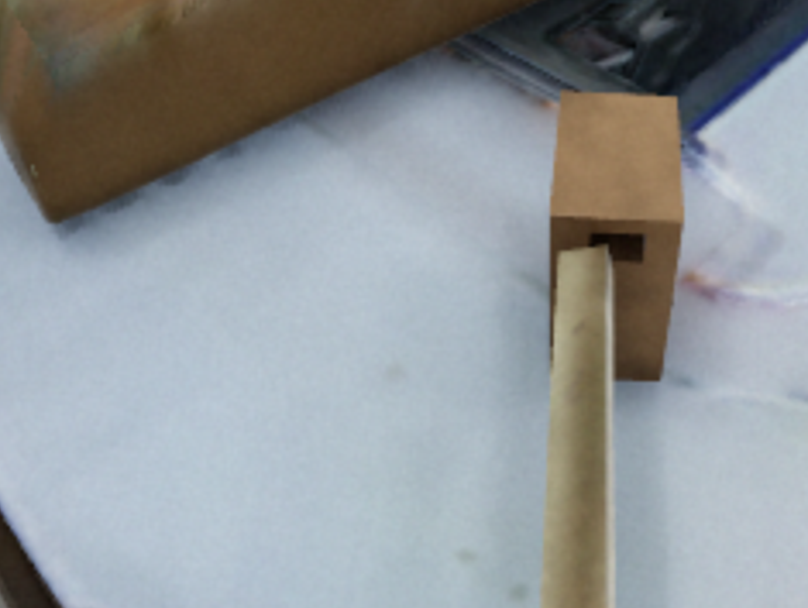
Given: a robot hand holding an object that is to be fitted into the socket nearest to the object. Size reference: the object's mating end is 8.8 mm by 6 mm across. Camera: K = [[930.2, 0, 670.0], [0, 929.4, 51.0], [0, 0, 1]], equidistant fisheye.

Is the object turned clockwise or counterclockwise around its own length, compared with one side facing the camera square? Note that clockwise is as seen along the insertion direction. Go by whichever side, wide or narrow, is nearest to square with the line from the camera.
Counterclockwise
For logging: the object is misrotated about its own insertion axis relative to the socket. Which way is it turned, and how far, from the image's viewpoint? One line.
counterclockwise 15 degrees
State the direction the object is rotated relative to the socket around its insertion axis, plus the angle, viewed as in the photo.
counterclockwise, 15°
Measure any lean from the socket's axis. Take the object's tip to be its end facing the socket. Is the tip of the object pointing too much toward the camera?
No
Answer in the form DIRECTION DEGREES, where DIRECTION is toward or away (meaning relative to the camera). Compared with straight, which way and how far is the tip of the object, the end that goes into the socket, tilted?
away 3
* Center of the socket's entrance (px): [617, 247]
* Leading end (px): [586, 260]
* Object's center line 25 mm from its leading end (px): [583, 370]
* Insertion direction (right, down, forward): [-0.03, -0.57, 0.82]
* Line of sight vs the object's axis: 44 degrees
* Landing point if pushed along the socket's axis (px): [586, 246]
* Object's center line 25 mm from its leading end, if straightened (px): [581, 375]
